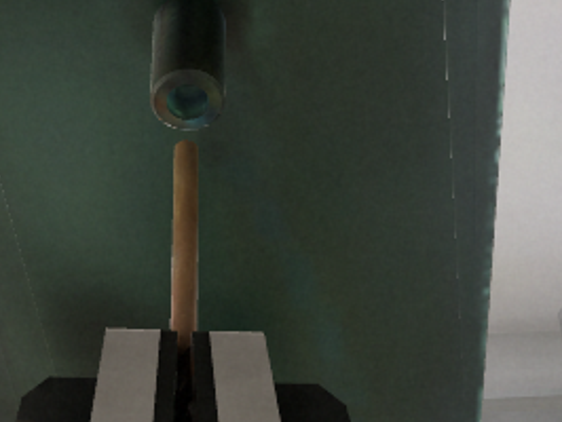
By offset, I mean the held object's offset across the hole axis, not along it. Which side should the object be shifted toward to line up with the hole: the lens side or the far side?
the lens side
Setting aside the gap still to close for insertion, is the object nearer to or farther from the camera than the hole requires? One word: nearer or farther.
farther
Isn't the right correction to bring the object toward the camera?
Yes
